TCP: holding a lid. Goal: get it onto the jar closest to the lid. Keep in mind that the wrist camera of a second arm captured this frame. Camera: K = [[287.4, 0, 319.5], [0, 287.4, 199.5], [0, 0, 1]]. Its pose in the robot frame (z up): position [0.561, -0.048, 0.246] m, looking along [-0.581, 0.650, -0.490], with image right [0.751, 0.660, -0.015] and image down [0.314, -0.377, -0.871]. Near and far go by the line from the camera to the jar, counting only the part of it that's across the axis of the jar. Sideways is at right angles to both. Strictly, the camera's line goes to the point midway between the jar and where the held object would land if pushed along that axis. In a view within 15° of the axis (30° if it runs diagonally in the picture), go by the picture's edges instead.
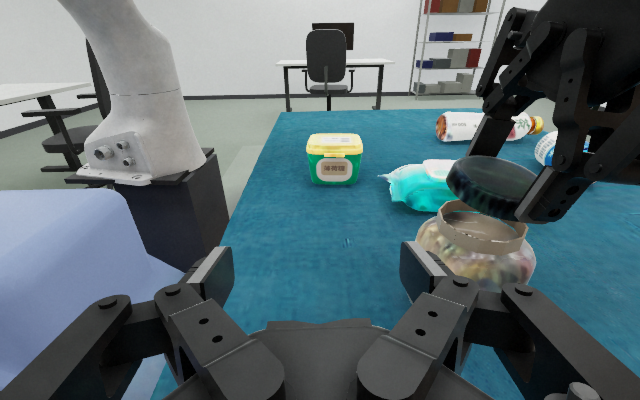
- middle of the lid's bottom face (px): (491, 192)
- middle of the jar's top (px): (481, 217)
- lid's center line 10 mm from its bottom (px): (498, 181)
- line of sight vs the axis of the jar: 61°
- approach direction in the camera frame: [0.01, 0.87, 0.49]
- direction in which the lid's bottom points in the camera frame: [-0.13, 0.78, 0.61]
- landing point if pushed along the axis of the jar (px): (484, 214)
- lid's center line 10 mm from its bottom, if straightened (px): (495, 179)
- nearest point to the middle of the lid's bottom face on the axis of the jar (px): (488, 195)
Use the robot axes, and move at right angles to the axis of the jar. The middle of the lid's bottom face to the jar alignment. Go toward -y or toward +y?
-y
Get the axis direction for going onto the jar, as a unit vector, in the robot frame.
[0.00, 0.00, -1.00]
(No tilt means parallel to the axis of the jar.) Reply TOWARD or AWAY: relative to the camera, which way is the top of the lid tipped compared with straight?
TOWARD
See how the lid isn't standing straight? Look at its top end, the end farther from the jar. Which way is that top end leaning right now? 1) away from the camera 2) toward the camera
2
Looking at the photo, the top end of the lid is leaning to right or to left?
right
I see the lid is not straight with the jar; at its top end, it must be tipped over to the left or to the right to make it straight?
It must be tipped to the left.
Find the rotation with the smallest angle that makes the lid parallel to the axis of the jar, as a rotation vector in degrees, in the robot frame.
[-1, -12, 0]
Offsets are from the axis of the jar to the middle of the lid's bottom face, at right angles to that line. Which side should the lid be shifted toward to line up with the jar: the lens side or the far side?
the lens side
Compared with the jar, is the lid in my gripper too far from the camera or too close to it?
It's too far from the camera.
